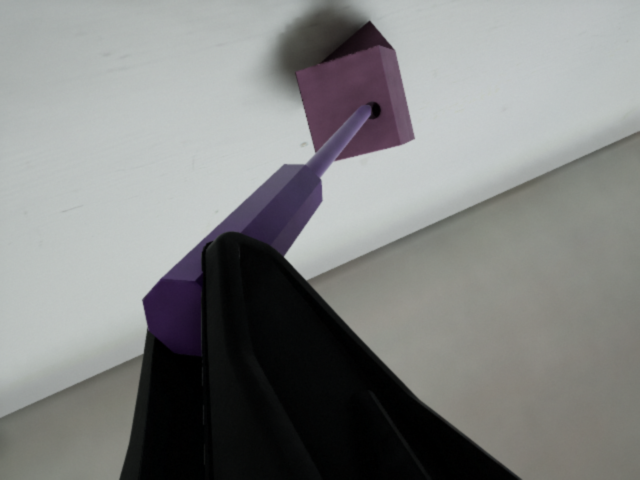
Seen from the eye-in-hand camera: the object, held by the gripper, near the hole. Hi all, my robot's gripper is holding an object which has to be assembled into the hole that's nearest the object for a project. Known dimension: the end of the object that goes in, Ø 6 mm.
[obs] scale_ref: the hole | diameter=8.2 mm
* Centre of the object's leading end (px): (368, 106)
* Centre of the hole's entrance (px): (372, 110)
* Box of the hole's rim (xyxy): [363, 101, 380, 119]
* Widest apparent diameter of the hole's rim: 18 px
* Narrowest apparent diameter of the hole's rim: 17 px
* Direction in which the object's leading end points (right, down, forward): [0.24, -0.40, 0.89]
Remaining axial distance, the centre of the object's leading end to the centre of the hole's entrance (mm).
Can't tell exactly when looking along the axis: probably 0 to 15 mm. A side view would settle it.
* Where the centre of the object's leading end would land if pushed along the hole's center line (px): (370, 106)
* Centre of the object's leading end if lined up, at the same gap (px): (370, 110)
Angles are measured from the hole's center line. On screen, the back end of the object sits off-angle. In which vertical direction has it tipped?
Down
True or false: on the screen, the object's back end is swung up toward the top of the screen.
False
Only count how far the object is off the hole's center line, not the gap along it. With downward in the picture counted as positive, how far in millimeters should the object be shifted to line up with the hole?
+2 mm
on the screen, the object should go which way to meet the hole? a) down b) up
a
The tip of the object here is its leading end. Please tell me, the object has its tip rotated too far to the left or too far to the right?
Too far to the left.
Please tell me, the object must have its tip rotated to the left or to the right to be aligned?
To the right.
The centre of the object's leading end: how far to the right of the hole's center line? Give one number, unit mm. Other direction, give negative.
-1
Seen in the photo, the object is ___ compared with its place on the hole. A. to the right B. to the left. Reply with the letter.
B
